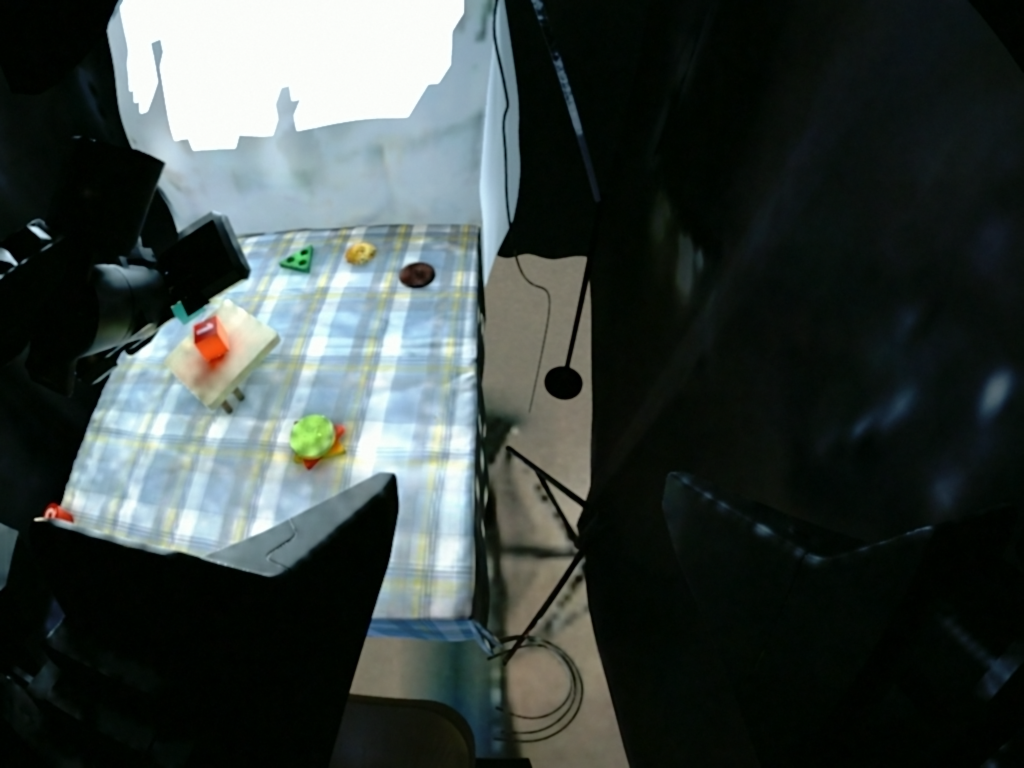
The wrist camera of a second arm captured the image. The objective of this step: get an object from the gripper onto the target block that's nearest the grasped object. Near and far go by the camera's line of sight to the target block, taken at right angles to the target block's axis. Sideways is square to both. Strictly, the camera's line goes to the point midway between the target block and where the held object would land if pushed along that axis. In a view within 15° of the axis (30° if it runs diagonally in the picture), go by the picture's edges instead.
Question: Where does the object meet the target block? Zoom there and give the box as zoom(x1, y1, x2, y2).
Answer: zoom(150, 270, 250, 370)
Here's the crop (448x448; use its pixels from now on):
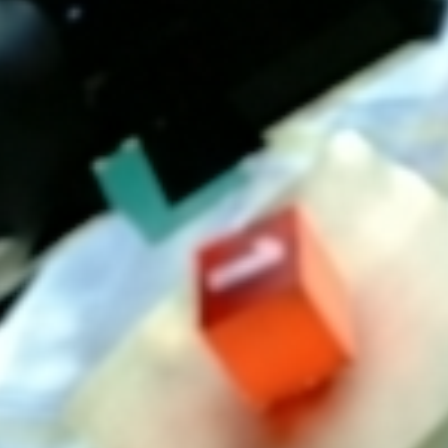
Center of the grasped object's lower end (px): (198,174)
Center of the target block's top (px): (246,265)
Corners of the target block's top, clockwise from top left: (191,247), (297,199), (303,283), (194,333)
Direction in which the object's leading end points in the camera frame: [0.09, 0.48, 0.87]
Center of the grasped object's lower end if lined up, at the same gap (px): (195,185)
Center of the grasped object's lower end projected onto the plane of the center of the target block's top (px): (248,253)

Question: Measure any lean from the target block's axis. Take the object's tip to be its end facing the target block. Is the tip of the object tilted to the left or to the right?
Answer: The tip is tilted to the right.

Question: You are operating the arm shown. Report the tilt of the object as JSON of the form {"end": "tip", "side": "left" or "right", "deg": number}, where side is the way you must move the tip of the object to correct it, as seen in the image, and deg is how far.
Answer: {"end": "tip", "side": "left", "deg": 9}

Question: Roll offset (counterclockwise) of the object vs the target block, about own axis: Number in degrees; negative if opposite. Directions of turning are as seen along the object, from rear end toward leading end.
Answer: 3

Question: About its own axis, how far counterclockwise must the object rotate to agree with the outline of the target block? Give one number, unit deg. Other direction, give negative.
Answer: -3
